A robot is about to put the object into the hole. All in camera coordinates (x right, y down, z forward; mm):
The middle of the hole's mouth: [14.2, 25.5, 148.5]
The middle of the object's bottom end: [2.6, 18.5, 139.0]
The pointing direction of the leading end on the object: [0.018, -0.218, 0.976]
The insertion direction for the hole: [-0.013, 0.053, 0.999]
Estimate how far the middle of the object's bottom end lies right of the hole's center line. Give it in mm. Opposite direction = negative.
-12

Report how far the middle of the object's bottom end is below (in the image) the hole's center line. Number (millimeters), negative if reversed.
-6

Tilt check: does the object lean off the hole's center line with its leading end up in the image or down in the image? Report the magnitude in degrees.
up, 16 deg

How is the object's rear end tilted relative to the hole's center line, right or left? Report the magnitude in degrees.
left, 2 deg
